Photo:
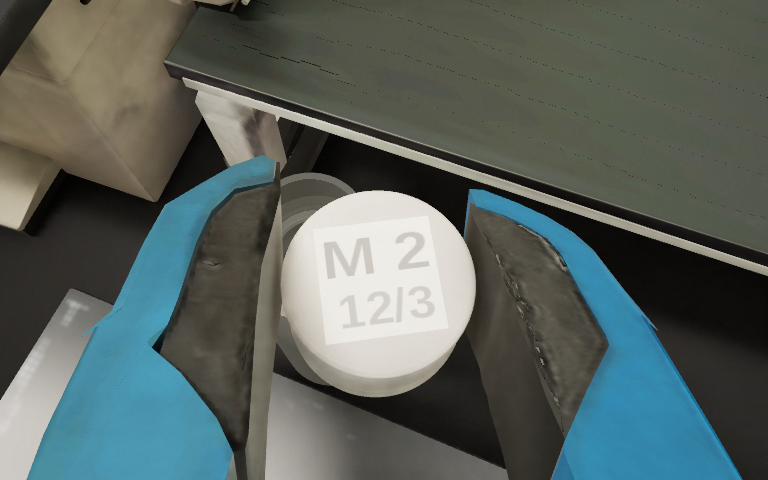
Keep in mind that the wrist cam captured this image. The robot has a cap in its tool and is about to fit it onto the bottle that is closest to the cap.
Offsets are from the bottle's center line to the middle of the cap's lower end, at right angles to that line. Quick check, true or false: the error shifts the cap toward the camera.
True

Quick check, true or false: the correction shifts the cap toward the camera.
False

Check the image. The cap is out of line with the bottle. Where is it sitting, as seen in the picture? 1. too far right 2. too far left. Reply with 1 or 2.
1

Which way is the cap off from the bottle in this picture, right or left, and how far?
Right, 15.2 mm
